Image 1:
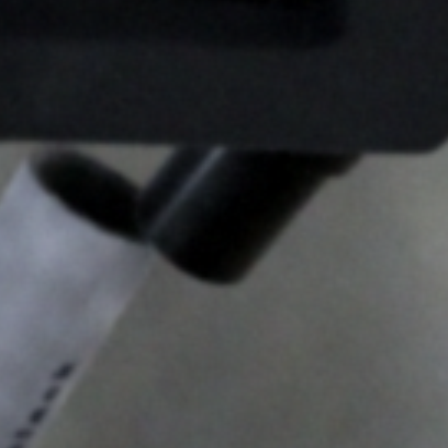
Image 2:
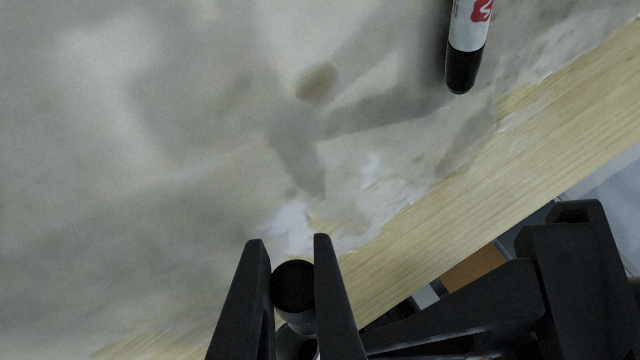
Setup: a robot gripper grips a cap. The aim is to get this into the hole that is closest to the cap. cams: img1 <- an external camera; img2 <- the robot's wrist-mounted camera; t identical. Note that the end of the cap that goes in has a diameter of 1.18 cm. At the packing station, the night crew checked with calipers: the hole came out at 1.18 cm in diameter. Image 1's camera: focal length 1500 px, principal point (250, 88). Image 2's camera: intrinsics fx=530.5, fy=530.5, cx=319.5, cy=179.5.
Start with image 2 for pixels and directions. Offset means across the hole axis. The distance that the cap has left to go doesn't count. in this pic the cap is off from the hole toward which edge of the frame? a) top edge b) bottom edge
a
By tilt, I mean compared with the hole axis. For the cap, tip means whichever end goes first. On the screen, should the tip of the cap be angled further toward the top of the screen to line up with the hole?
Yes
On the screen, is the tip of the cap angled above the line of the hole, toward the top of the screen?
No
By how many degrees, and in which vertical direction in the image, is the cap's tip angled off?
2° down
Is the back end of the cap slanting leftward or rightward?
It slants rightward.
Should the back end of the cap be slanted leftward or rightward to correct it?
It should be slanted leftward.
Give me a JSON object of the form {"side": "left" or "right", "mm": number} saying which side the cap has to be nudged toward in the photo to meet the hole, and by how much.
{"side": "left", "mm": 3.6}
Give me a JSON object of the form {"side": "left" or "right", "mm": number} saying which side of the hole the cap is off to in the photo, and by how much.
{"side": "right", "mm": 3.6}
